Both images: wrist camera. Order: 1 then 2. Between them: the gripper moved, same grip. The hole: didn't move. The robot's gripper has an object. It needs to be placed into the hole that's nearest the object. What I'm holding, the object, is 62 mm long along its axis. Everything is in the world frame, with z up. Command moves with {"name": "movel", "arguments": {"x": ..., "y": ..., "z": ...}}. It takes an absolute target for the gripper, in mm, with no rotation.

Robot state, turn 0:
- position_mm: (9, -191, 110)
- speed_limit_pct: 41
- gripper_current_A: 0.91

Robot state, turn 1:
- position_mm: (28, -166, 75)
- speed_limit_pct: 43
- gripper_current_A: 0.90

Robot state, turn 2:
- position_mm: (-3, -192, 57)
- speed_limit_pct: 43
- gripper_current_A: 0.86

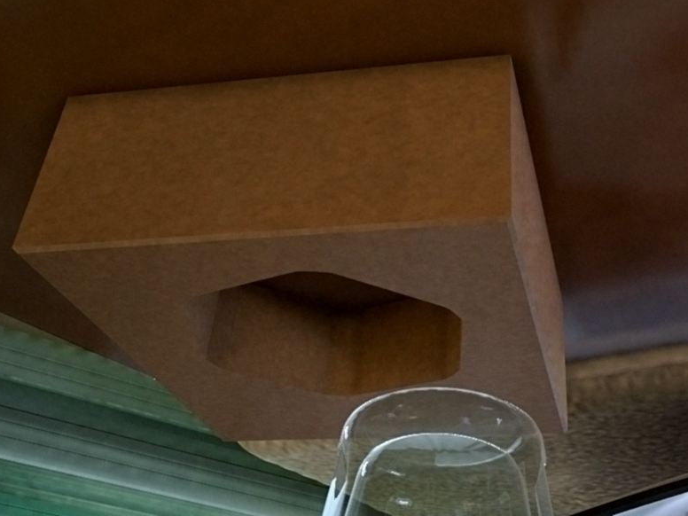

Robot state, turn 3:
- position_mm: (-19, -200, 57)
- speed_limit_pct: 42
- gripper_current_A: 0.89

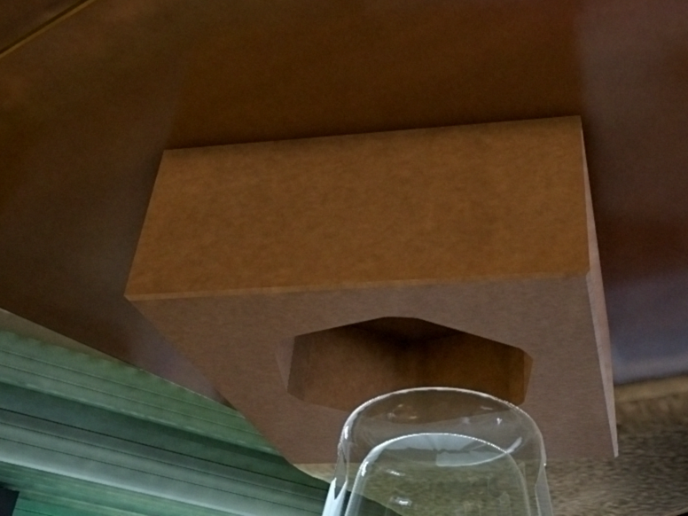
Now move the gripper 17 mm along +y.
{"name": "movel", "arguments": {"x": -19, "y": -183, "z": 57}}
